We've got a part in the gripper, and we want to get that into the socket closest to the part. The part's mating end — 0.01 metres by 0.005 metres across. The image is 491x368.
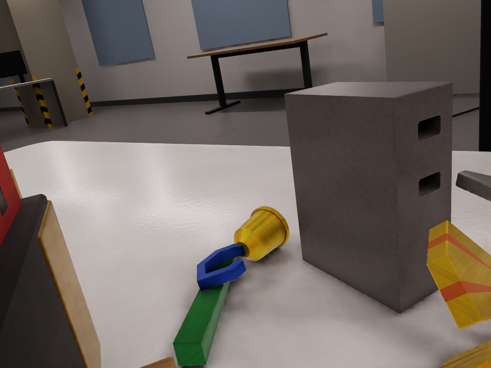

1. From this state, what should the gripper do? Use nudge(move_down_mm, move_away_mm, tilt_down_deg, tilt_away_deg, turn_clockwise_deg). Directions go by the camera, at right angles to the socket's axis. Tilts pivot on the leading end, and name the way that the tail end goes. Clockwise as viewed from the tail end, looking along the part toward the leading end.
nudge(4.1, -1.9, -6, -5, -6)
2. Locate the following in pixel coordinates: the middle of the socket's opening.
x=429, y=184
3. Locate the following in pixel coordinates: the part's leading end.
x=459, y=177
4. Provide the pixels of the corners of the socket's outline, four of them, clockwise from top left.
x=418, y=180, x=440, y=170, x=440, y=188, x=418, y=197
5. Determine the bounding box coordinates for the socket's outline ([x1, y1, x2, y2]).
[418, 170, 440, 197]
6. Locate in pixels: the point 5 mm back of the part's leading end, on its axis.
x=474, y=182
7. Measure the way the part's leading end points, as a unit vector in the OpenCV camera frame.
[-0.57, -0.31, 0.76]
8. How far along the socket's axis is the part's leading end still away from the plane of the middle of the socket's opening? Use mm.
8 mm
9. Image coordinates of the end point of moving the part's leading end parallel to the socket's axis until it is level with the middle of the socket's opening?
x=436, y=173
